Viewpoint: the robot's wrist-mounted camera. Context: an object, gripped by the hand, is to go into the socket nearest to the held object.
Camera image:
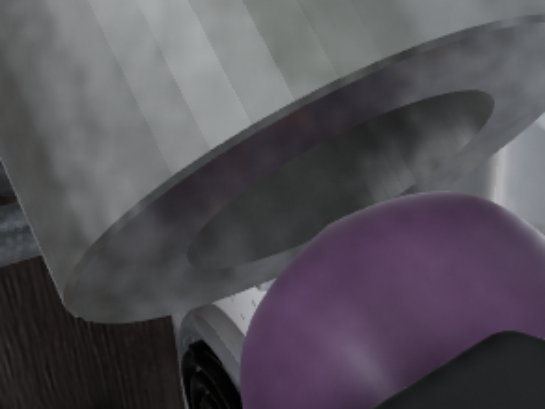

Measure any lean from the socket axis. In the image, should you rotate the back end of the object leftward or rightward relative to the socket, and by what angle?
Leftward, 4.5°
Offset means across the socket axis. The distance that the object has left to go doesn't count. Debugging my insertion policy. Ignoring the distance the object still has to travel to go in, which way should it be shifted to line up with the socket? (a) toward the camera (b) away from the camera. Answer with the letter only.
b
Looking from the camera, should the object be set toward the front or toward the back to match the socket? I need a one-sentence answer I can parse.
It should be set toward the back.
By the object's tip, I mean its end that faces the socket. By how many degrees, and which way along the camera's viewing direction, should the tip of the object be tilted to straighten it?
1.8° away from the camera
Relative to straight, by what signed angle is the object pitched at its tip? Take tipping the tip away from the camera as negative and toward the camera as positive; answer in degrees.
+1.8°
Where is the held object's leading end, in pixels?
(331, 222)
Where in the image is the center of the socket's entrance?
(346, 183)
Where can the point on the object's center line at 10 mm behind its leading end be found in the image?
(381, 302)
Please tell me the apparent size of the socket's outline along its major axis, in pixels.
346
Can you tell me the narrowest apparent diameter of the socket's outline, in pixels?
83
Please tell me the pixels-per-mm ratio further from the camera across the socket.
2.1
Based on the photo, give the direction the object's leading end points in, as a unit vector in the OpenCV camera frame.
[-0.55, -0.80, 0.23]
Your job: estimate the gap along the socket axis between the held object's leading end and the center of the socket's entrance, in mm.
5.4
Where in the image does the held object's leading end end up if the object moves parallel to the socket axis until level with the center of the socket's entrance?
(309, 178)
